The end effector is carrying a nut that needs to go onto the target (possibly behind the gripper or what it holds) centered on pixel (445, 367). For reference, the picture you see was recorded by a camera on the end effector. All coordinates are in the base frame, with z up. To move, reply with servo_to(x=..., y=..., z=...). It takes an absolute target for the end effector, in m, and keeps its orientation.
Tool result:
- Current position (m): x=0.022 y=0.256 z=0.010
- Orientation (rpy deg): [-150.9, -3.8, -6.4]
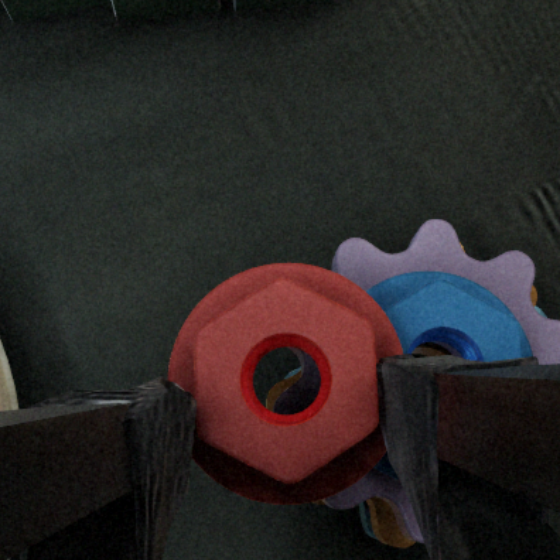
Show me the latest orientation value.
[-150.9, -3.8, -6.4]
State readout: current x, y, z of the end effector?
x=0.022 y=0.256 z=0.010
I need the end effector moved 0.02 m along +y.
servo_to(x=0.022, y=0.276, z=0.010)
